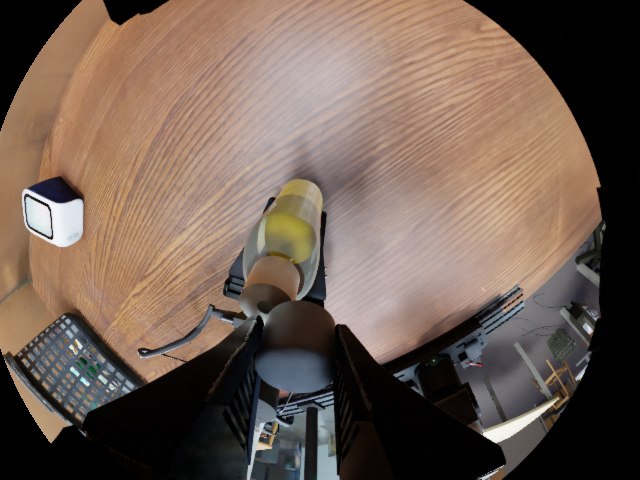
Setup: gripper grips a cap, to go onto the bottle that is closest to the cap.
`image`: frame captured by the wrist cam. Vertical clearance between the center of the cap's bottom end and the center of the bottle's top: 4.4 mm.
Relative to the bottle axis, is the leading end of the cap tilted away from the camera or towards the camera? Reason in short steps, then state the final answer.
If it were straight, the cap would be seen about 46° from end-on
It's seen about 42° from end-on
Its back end leans 46 - 42 = 4° towards the camera, so its leading end points away from the camera
Answer: away

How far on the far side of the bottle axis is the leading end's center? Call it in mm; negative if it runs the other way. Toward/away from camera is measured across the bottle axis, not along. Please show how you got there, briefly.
Leading end at (300, 328), bottle at (265, 307)
Gap along the axis ≈ 4.4 mm
Pushed straight on, it lands at (301, 321)
Its miss has a component of 6.0 px away from the camera
Scale that way ≈ 1.52 px/mm
Offset = 6.0 / 1.52 = 3.9 mm
Answer: 3.9
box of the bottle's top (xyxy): [238, 284, 293, 327]
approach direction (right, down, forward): [0.02, -0.41, 0.91]
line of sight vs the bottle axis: 43°
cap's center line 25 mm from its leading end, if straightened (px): (295, 373)
